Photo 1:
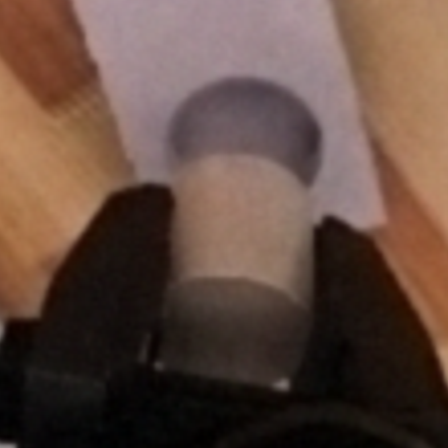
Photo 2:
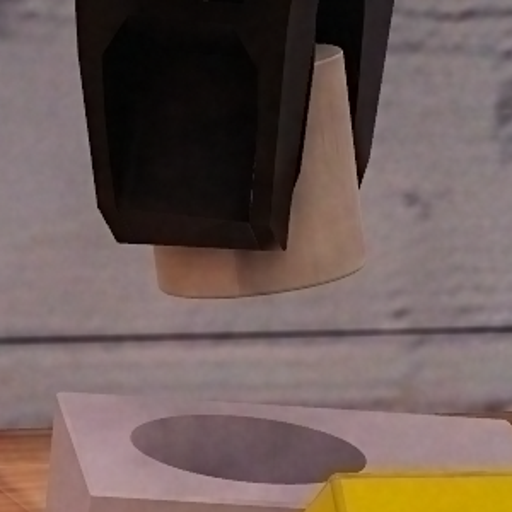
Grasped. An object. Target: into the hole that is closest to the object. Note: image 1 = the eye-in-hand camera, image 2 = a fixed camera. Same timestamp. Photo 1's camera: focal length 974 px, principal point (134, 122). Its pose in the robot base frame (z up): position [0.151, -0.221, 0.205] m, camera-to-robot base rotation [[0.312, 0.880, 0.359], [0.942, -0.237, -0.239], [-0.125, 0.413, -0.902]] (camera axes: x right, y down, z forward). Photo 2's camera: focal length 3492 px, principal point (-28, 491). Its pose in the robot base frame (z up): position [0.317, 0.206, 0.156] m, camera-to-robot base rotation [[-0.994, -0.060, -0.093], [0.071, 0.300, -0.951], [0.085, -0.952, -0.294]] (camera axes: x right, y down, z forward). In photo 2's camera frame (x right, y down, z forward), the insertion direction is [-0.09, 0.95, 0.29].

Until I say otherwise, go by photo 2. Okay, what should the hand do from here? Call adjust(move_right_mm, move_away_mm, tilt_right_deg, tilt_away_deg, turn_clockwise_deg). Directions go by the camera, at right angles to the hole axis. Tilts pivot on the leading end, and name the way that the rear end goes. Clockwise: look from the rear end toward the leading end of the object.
adjust(0.7, -0.8, 13, -2, 0)
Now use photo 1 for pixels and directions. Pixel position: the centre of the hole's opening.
(242, 150)
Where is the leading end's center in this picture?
(235, 211)
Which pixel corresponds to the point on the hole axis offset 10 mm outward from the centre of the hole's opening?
(241, 172)
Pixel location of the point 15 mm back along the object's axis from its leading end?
(231, 271)
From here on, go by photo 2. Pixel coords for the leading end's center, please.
(262, 276)
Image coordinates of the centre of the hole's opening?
(248, 448)
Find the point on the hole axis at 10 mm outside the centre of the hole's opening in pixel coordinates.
(256, 378)
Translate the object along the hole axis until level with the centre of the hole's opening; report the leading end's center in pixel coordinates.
(243, 446)
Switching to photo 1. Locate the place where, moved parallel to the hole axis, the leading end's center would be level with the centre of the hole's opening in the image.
(239, 153)
